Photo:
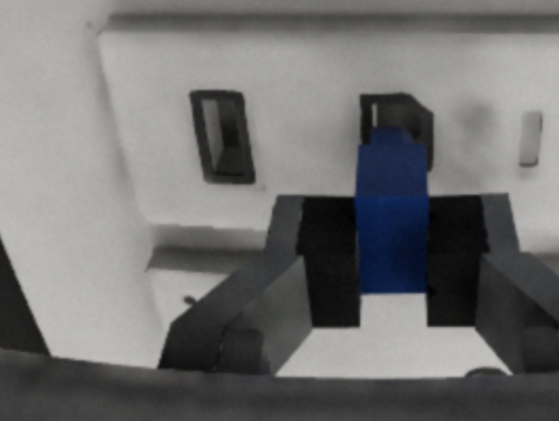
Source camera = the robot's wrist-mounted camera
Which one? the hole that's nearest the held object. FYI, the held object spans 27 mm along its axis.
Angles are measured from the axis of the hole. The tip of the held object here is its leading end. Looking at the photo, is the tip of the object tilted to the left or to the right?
To the left.
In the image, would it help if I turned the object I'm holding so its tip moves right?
Yes
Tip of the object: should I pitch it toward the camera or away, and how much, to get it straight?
Toward, 4°
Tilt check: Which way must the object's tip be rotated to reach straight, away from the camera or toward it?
The tip must be rotated 4° toward the camera.
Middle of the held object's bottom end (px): (393, 163)
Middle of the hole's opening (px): (396, 142)
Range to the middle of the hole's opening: 15.5 cm
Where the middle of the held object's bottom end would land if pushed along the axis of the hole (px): (394, 142)
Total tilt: 4 degrees
